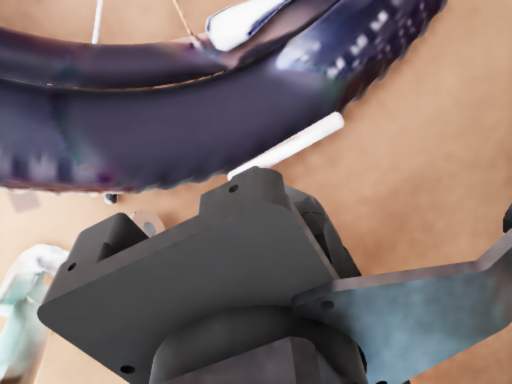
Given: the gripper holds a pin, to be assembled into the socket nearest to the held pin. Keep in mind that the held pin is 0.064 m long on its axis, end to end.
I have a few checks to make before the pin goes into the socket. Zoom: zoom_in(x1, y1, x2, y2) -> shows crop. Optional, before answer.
zoom_in(80, 80, 300, 300)
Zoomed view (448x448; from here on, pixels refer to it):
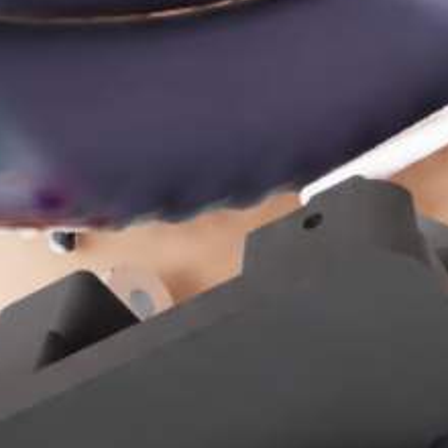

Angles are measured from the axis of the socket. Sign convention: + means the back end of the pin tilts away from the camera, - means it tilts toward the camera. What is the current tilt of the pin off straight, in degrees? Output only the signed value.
-3

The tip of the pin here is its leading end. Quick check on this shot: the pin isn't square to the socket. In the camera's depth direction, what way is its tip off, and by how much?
Away from the camera, 3°

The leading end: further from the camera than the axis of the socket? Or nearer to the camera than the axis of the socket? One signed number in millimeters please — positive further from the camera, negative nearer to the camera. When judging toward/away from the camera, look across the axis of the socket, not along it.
-3

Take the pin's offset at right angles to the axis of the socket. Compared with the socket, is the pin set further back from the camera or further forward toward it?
Further forward

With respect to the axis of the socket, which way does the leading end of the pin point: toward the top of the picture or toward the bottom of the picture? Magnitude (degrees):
2° up

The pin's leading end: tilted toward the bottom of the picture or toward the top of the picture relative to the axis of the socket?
Up

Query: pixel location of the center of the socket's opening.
(142, 303)

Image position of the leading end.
(307, 203)

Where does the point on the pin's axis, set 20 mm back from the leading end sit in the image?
(370, 168)

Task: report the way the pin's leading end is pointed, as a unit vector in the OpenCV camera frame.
[-0.78, 0.40, 0.48]

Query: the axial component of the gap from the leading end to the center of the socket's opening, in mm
66

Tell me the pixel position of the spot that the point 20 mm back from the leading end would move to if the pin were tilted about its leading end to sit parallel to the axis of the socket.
(370, 165)

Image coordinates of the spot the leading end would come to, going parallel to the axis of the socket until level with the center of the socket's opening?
(135, 307)
